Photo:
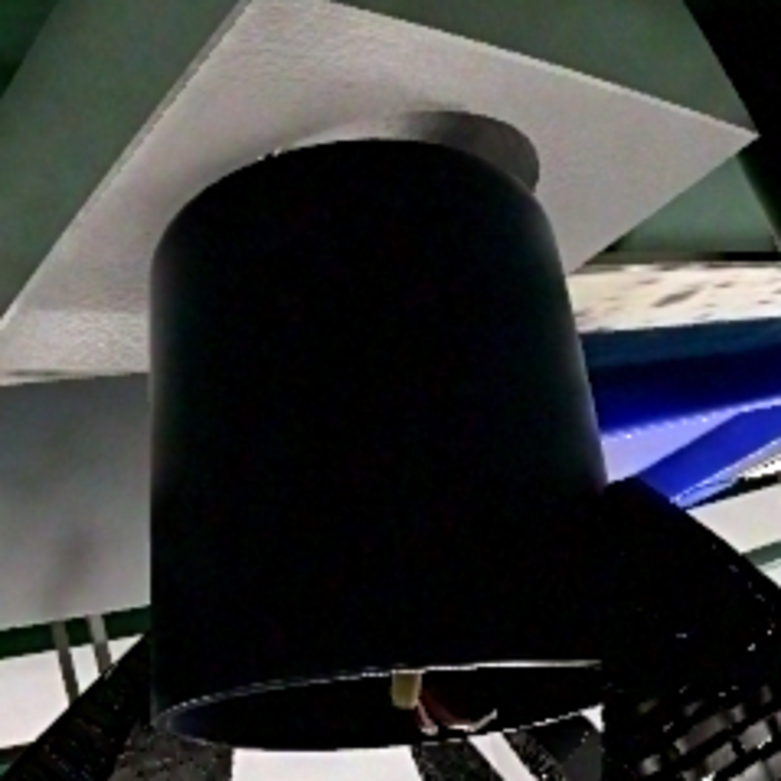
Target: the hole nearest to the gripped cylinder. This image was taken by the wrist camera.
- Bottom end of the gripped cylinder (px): (352, 264)
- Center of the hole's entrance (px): (349, 235)
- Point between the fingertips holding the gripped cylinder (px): (410, 524)
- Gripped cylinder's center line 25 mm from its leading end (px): (369, 410)
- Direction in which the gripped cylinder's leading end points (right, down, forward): [-0.02, -0.88, 0.47]
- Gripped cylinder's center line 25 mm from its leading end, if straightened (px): (403, 413)
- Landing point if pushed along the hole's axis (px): (337, 224)
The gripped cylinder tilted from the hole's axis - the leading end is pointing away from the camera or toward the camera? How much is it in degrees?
10 deg away
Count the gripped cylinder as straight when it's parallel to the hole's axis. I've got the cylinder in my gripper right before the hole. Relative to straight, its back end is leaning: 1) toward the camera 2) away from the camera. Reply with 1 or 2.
1
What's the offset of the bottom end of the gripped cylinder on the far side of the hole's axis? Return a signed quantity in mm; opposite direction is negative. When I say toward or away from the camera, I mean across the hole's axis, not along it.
-5.3
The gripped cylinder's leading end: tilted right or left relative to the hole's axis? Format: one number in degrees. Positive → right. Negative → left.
+10
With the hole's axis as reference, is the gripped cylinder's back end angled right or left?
Left
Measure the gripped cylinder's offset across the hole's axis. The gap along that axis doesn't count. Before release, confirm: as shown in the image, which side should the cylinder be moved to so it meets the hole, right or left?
Right
